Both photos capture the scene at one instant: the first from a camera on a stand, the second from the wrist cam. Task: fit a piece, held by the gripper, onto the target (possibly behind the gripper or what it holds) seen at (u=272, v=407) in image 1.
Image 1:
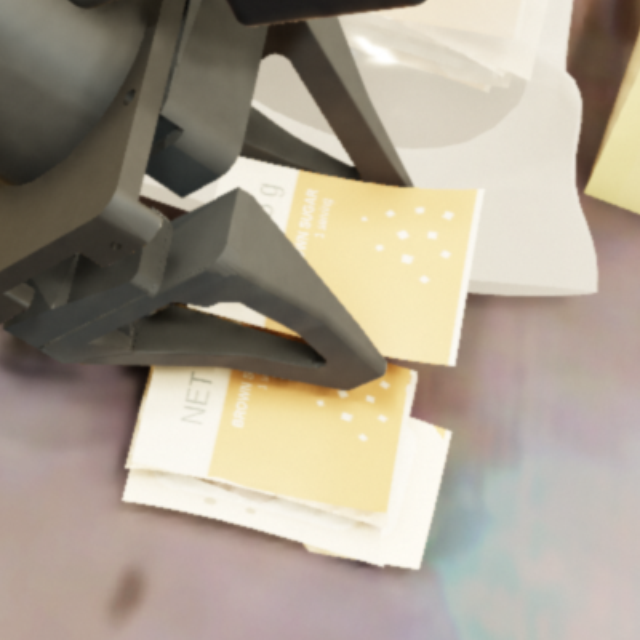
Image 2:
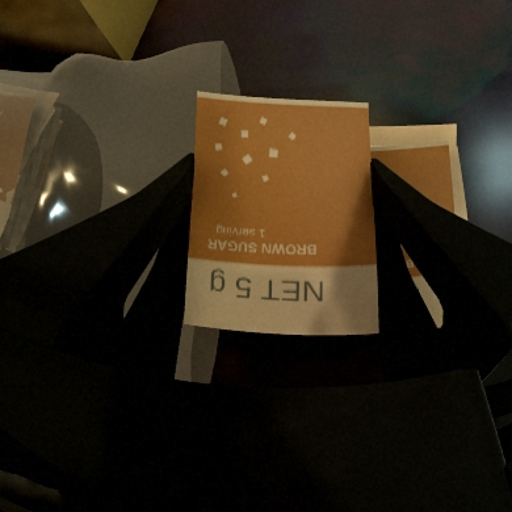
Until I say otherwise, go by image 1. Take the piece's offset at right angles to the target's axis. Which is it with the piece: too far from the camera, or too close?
Too far from the camera, 28.4 mm.
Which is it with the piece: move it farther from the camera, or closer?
Move it closer to the camera, 28.4 mm.
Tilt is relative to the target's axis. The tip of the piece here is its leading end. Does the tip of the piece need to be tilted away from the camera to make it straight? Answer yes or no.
no
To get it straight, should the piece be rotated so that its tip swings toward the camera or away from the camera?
Toward the camera
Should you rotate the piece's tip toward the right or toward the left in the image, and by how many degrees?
Toward the left, 3°
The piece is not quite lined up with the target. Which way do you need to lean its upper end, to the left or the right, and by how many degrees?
To the right, 3°
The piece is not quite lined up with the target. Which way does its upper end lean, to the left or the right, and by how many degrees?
To the left, 3°
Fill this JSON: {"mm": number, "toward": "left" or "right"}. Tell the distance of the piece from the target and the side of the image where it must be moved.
{"mm": 3.9, "toward": "left"}
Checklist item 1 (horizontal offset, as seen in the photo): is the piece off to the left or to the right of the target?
Right
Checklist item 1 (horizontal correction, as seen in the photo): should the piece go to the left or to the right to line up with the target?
Left
